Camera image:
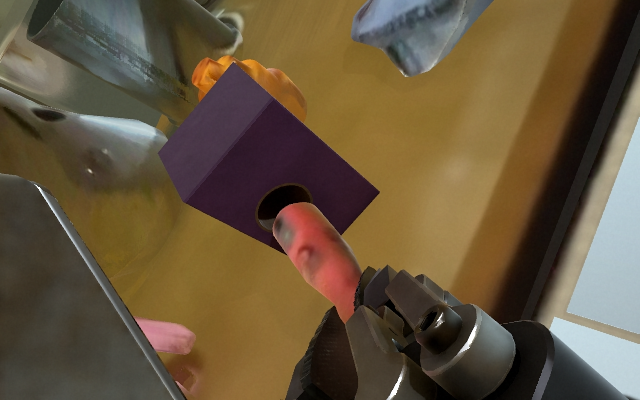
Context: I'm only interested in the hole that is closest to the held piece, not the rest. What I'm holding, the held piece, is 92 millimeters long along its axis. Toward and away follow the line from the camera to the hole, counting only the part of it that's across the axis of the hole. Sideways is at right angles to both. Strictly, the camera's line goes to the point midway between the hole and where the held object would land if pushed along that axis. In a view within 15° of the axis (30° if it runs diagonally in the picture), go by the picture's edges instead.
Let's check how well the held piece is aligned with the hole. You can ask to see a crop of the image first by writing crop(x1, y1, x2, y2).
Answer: crop(220, 140, 420, 340)
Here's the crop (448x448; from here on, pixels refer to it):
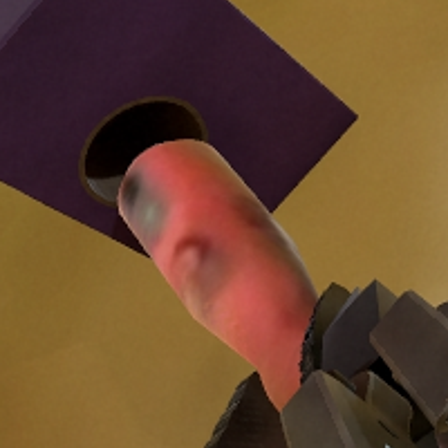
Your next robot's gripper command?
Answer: Move the held piece 3.7 mm toward the camera. Then push it straight in.
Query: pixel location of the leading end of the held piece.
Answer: [161, 172]
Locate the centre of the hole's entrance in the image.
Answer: [145, 153]
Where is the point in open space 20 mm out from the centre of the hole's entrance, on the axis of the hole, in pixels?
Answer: [194, 213]
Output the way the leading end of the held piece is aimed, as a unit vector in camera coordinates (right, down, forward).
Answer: [-0.48, -0.55, 0.69]
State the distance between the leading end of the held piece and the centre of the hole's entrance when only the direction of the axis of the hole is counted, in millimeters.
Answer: 3.2
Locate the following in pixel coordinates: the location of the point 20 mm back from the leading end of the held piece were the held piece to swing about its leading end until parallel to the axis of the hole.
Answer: [211, 234]
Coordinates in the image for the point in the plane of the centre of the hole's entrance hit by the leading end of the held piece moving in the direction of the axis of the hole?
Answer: [154, 163]
